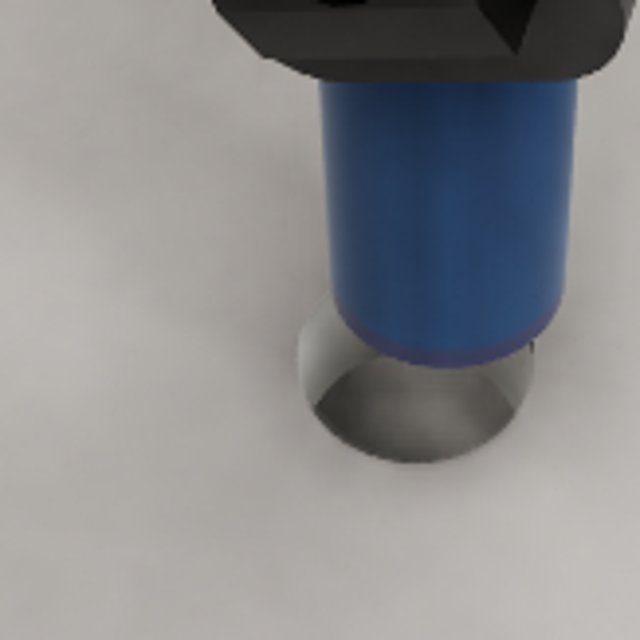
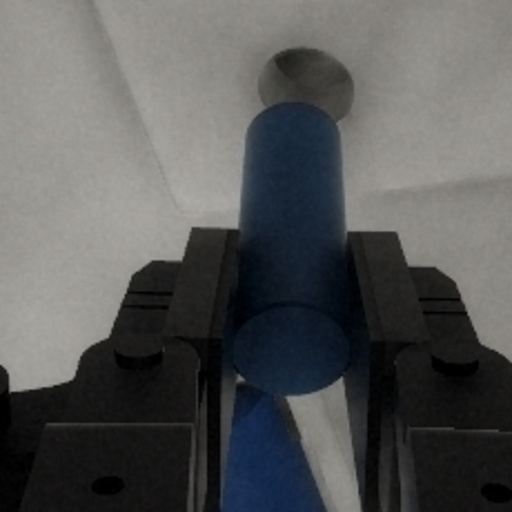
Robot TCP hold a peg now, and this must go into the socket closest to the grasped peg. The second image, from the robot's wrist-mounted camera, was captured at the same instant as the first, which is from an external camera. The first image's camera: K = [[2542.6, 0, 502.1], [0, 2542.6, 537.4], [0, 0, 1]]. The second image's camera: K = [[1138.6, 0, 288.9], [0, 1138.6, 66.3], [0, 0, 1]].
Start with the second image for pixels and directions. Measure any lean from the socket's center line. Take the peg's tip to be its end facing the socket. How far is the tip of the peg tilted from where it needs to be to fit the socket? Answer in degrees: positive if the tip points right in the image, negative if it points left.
-7°
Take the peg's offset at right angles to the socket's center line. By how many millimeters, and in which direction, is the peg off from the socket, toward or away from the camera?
2.3 mm away from the camera
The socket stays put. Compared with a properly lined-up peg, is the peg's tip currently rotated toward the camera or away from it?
The tip is rotated 5° away from the camera.
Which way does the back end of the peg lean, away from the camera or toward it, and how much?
Toward the camera, 5 degrees.
